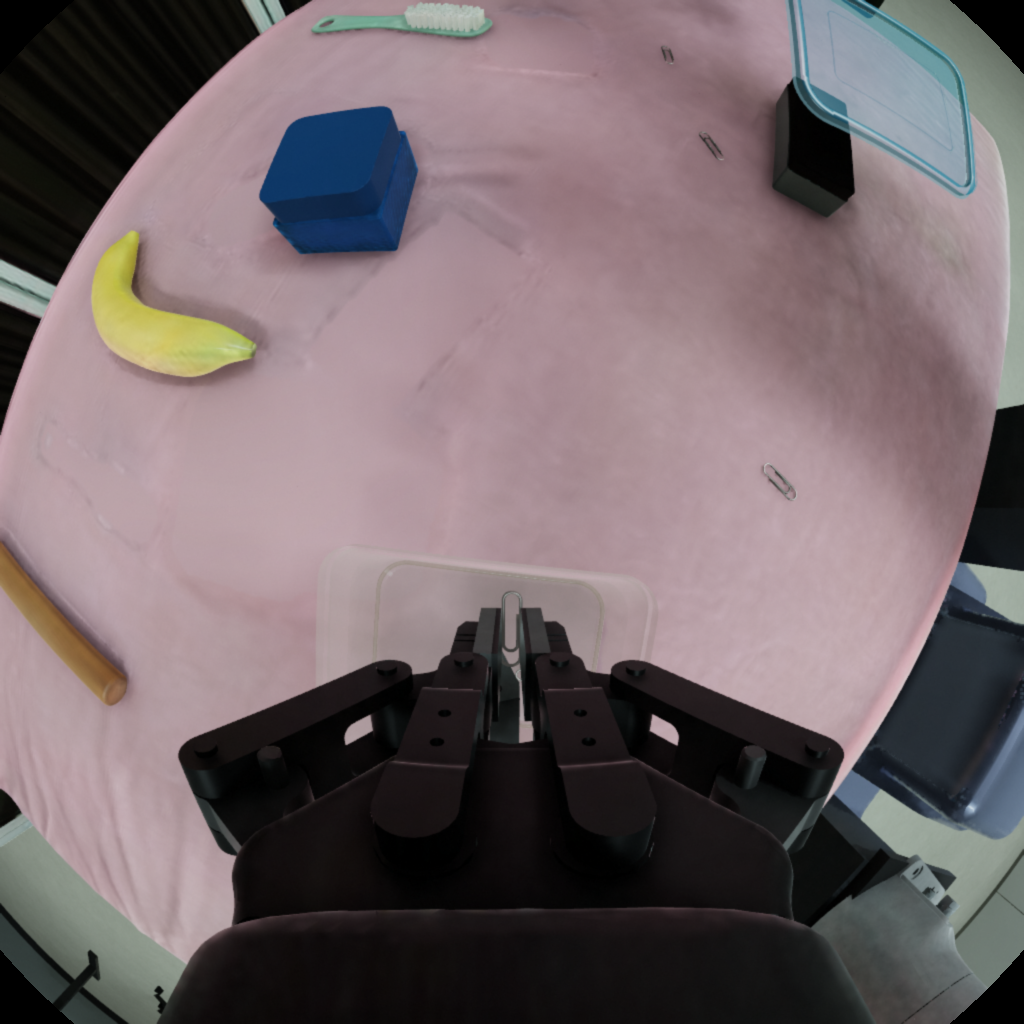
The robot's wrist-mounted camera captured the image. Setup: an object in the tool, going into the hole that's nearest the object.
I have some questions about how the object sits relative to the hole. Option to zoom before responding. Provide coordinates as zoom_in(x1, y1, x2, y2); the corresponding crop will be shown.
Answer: zoom_in(420, 570, 600, 750)
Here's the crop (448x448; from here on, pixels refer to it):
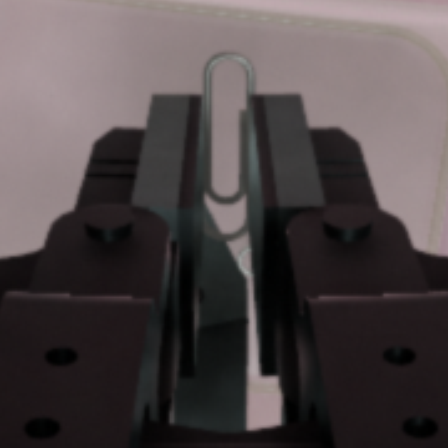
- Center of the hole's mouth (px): (154, 294)
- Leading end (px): (225, 240)
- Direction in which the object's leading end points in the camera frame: [0.00, 0.99, 0.15]
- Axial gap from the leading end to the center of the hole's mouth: 8 mm
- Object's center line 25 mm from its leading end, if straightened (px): (226, 70)
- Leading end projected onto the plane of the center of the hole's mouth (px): (224, 294)
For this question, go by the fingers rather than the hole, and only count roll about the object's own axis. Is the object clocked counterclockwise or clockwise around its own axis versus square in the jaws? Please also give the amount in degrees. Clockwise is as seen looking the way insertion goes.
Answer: Clockwise, 6°
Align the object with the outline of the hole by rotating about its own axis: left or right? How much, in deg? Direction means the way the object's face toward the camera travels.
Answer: Right, 5°
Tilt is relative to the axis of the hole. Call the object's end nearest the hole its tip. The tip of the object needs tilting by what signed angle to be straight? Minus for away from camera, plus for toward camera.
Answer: +7°
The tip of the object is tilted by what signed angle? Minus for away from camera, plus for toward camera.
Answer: -7°
